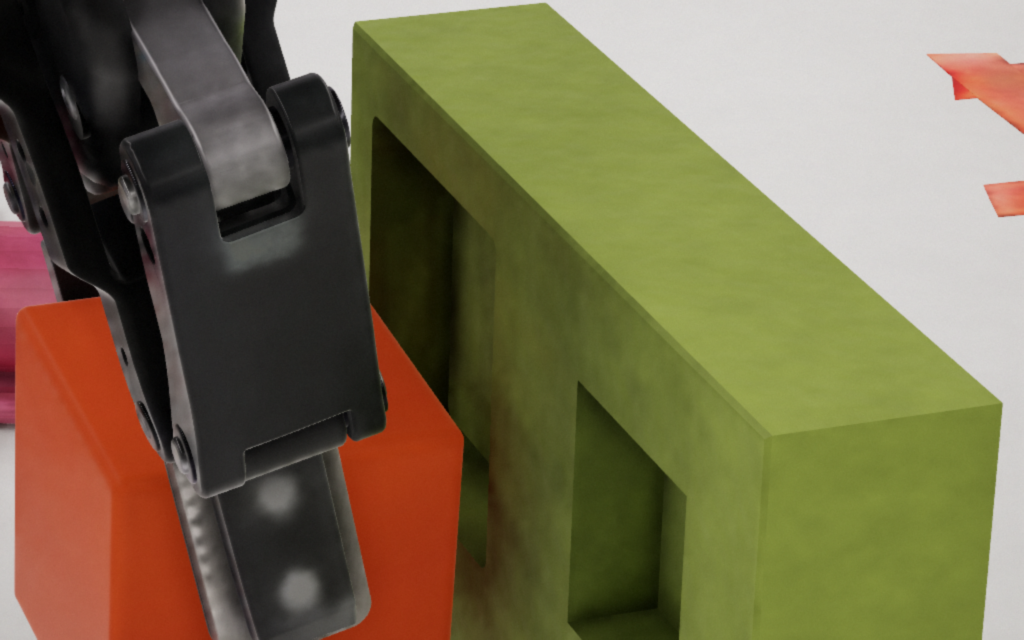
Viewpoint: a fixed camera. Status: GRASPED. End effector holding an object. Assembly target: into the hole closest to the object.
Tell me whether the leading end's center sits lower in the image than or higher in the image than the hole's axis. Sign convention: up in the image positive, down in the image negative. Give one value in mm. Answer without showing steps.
-21.5
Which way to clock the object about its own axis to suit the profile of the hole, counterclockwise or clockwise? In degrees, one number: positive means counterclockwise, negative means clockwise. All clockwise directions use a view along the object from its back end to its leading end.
6
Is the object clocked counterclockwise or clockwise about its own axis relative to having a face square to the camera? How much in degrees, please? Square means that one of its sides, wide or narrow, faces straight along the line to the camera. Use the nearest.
34 degrees clockwise
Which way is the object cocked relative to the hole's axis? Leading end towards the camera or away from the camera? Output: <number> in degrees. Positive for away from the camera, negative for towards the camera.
0
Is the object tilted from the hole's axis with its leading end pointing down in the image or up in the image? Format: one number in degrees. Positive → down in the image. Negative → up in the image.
-1
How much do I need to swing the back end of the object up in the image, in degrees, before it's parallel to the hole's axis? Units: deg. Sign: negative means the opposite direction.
1
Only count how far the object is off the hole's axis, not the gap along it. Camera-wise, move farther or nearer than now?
Farther
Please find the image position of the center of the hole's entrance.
(428, 338)
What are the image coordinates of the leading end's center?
(396, 493)
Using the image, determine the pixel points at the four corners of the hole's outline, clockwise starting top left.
(372, 112), (496, 241), (485, 572), (366, 425)
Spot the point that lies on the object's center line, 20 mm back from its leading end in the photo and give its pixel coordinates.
(263, 514)
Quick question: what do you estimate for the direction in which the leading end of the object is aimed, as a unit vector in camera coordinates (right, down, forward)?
[0.93, -0.13, 0.35]
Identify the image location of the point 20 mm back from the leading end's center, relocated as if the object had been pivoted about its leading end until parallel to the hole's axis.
(263, 512)
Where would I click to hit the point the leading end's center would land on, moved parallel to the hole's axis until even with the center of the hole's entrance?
(454, 485)
